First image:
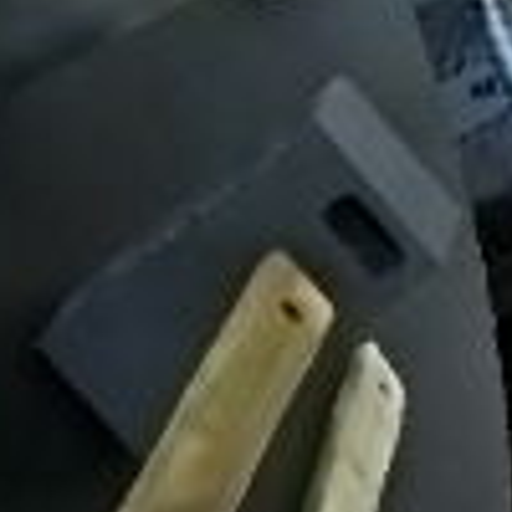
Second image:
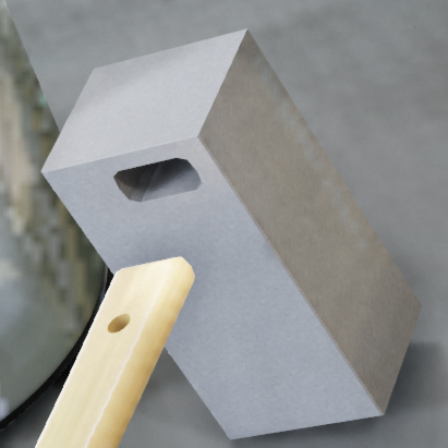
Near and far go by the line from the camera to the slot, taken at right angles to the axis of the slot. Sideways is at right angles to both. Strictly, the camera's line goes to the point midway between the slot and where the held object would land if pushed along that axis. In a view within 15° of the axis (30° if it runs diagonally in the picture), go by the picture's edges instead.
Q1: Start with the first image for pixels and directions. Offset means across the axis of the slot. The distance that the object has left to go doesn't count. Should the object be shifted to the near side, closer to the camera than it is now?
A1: Yes

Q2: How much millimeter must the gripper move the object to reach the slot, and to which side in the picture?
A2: 8.0 mm to the right
